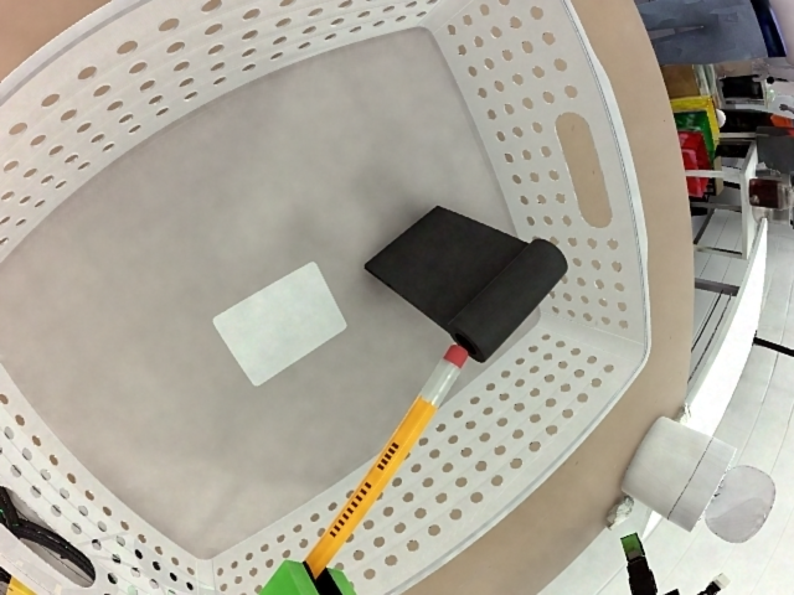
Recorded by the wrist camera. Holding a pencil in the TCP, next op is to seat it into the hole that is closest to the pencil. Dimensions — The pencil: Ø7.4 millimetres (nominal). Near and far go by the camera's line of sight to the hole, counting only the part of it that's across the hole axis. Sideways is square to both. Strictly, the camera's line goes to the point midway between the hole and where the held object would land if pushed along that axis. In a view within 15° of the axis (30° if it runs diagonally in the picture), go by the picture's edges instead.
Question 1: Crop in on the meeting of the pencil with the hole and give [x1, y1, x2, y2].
[370, 280, 520, 430]
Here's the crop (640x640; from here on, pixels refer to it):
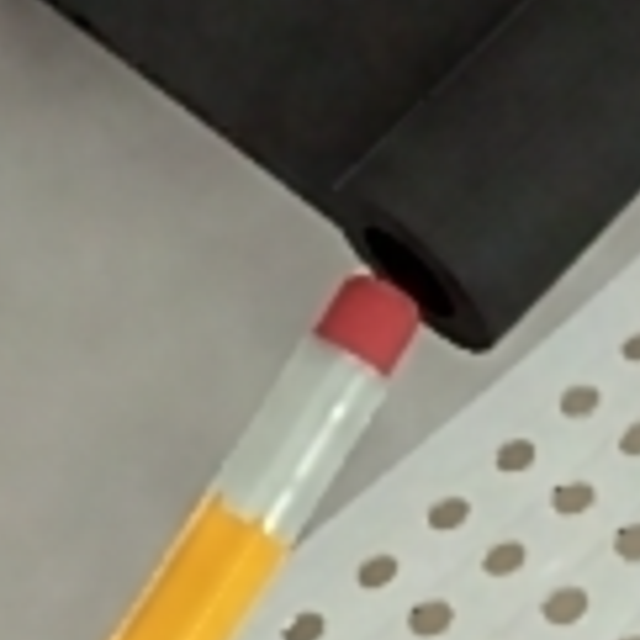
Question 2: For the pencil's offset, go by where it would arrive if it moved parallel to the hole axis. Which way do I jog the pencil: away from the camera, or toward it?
away
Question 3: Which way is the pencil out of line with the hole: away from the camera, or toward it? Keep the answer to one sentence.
It is out of line toward the camera.
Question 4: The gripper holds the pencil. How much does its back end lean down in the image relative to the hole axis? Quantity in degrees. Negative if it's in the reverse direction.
15
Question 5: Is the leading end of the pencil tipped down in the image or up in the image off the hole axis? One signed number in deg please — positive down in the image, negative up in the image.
-15
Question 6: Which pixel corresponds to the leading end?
(389, 290)
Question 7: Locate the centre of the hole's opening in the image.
(408, 272)
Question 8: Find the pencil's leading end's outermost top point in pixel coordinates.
(351, 267)
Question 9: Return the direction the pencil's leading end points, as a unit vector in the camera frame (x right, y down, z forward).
[0.54, -0.82, 0.21]
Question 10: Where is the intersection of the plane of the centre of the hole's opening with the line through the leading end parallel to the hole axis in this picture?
(420, 260)
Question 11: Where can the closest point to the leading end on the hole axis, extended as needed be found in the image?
(378, 301)
